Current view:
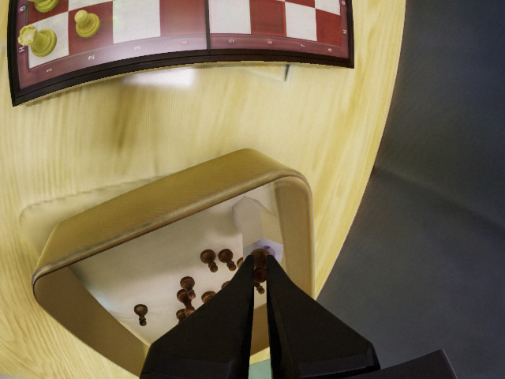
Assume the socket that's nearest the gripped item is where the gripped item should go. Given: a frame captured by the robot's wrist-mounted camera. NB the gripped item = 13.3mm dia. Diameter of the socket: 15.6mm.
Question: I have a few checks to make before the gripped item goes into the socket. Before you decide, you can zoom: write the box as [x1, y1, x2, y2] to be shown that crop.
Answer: [200, 220, 310, 330]
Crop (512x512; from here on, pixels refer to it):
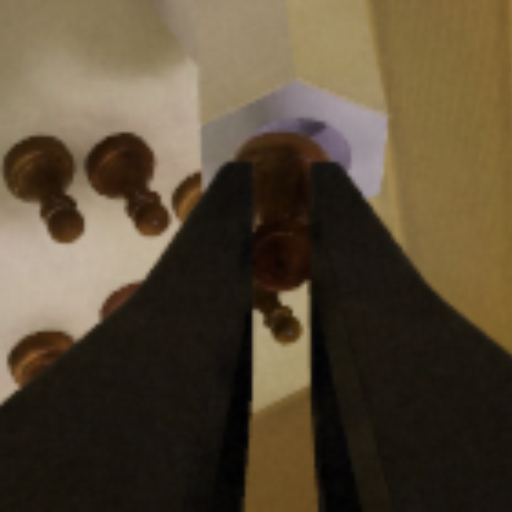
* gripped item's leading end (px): (280, 175)
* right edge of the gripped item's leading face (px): (334, 170)
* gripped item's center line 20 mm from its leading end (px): (279, 276)
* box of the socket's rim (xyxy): [235, 118, 351, 201]
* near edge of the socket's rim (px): (289, 118)
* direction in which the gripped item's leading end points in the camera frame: [0.03, -0.27, 0.96]
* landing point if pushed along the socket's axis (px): (274, 118)
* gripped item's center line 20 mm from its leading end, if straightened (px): (293, 303)
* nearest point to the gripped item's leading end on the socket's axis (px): (300, 218)
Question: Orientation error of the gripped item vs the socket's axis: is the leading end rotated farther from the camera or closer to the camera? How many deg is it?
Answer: farther, 12°
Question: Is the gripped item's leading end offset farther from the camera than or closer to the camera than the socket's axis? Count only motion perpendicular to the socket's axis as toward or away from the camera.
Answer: closer
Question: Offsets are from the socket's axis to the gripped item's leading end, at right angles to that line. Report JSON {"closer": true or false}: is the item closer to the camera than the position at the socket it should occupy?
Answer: {"closer": true}
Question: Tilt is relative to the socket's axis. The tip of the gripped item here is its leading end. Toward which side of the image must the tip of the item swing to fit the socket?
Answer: Left
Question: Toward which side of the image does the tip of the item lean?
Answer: Right
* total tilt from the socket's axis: 13°
